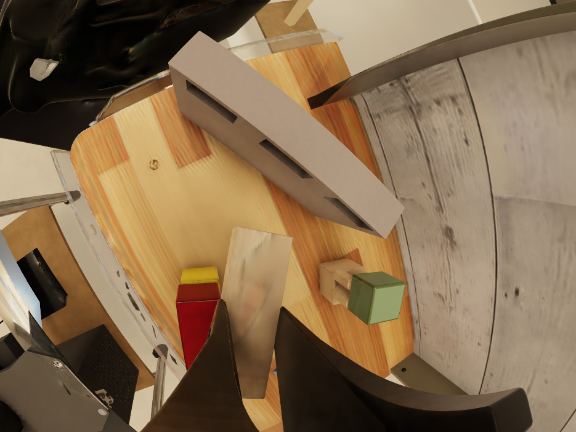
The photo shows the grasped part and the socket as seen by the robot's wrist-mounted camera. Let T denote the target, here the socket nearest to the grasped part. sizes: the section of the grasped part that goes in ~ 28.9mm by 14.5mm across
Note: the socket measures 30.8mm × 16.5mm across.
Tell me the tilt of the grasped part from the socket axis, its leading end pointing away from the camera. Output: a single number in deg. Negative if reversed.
+8

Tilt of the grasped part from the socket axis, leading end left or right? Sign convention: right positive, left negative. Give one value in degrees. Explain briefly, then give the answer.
Leading end at (262, 232)
50 mm back along its center line: (246, 327)
If it were straight, that would be at (208, 308)
The difference has a component of 40.7 px right
At about 1.9 px/mm, that's 40.7 / 1.9 = 21.4 mm
Its back end leans asin(21.4 / 50) = 25° that way, so its leading end points left
So: -25

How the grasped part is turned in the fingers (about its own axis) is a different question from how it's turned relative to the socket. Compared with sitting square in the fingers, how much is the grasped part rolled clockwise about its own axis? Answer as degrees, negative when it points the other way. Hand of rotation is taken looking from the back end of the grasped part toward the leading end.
+1

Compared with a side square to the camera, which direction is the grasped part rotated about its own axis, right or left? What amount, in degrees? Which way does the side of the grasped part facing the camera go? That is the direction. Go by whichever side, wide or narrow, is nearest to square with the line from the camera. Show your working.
Across its leading end, its midline runs from (234, 226) to (288, 237)
Square to the camera, that would run from (234, 227) to (290, 236)
So it's rolled about 14° right
So: 14 degrees right

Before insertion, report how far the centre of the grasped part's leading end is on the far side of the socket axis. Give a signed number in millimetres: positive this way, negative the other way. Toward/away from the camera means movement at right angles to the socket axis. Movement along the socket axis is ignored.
+3.7

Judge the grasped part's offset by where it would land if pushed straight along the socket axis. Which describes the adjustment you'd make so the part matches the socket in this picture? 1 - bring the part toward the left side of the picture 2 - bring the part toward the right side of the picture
1

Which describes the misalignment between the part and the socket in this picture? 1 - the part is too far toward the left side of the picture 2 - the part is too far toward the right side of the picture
2

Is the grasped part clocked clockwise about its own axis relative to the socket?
no

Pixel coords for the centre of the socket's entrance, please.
(285, 160)

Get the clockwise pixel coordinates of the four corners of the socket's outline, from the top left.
(258, 143), (265, 138), (314, 178), (302, 178)

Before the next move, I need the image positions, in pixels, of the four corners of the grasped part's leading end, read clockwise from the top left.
(232, 227), (237, 225), (293, 236), (283, 237)

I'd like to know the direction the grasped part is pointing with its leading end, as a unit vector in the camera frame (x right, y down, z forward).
[0.17, -0.98, 0.11]

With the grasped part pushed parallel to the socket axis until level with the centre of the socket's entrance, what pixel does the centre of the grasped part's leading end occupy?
(303, 174)

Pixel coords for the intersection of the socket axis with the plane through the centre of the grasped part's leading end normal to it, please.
(242, 218)
